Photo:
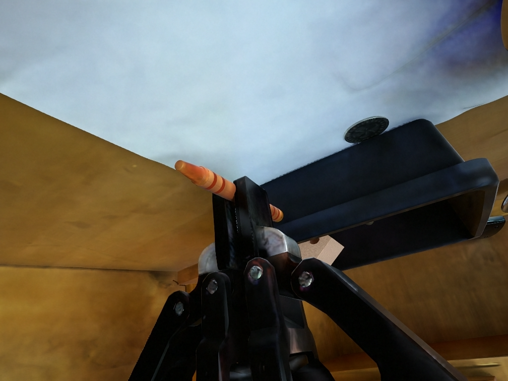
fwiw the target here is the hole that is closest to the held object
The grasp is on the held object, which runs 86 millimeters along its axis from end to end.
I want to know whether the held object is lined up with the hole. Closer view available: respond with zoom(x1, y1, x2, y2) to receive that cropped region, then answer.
zoom(250, 170, 350, 270)
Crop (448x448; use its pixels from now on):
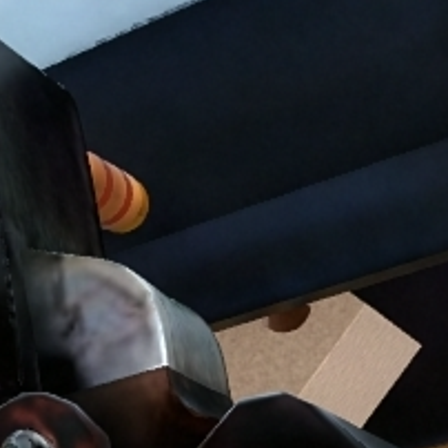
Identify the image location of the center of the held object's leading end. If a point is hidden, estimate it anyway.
[123, 205]
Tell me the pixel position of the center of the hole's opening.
[282, 304]
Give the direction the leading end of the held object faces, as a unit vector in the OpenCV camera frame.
[0.47, 0.28, 0.83]
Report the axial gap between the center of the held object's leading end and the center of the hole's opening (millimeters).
75.2 mm
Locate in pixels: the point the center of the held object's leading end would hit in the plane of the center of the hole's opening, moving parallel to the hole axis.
[290, 309]
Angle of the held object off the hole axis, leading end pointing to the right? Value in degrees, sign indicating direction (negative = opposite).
1
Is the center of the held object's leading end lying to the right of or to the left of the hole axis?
right
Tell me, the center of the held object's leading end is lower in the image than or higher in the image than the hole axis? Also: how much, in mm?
lower, 1.2 mm
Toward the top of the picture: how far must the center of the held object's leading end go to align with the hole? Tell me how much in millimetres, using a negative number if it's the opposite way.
1.2
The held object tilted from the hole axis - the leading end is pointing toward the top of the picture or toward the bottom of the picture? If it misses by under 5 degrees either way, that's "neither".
neither
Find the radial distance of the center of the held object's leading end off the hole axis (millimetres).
1.8 mm
